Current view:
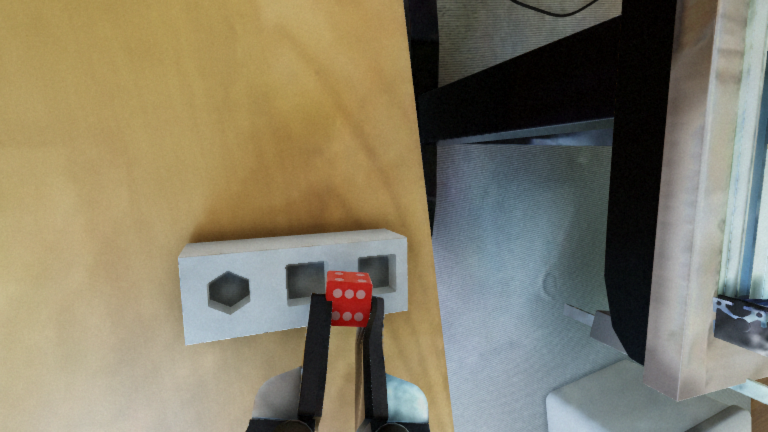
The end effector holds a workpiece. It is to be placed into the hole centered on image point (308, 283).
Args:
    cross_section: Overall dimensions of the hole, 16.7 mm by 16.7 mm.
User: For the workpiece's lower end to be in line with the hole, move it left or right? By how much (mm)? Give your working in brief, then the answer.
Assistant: Leading end at (346, 291), hole at (308, 283)
Gap along the axis ≈ 16.3 mm
Pushed straight in, it lands at (335, 279)
Its miss has a component of 27.7 px right
Scale that way ≈ 2.52 px/mm
Offset = 27.7 / 2.52 = 11.0 mm
=> Left, 11.0 mm
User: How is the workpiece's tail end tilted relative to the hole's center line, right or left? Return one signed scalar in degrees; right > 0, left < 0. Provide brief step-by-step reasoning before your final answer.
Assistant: Leading end at (346, 291)
10 mm back along its center line: (347, 300)
If it were straight, that would be at (354, 299)
The difference has a component of 6.5 px left
At about 2.88 px/mm, that's 6.5 / 2.88 = 2.3 mm
Its tail end leans asin(2.3 / 10) = 13° that way, so its leading end points right
=> -13
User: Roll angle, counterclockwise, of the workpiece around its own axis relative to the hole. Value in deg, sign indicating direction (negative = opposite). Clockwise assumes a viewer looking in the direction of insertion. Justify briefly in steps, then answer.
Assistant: Across its leading end, its midline runs from (325, 290) to (366, 292)
Matched to the hole, that would run from (325, 292) to (367, 289)
So it's rolled about 7° clockwise
=> -7
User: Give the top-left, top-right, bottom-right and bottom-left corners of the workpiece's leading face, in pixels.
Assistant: (327, 269), (368, 272), (365, 312), (324, 310)
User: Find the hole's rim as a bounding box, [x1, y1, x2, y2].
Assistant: [285, 260, 330, 307]
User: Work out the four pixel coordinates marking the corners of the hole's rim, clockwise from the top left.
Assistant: (285, 264), (328, 260), (330, 301), (287, 307)
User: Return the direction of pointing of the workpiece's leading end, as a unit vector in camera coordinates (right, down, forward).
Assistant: [-0.13, -0.12, 0.98]
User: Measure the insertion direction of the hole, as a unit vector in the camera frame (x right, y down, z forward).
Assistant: [-0.35, -0.11, 0.93]
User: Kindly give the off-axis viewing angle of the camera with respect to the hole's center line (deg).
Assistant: 19 deg
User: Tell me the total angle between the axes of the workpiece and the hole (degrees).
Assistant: 13 deg
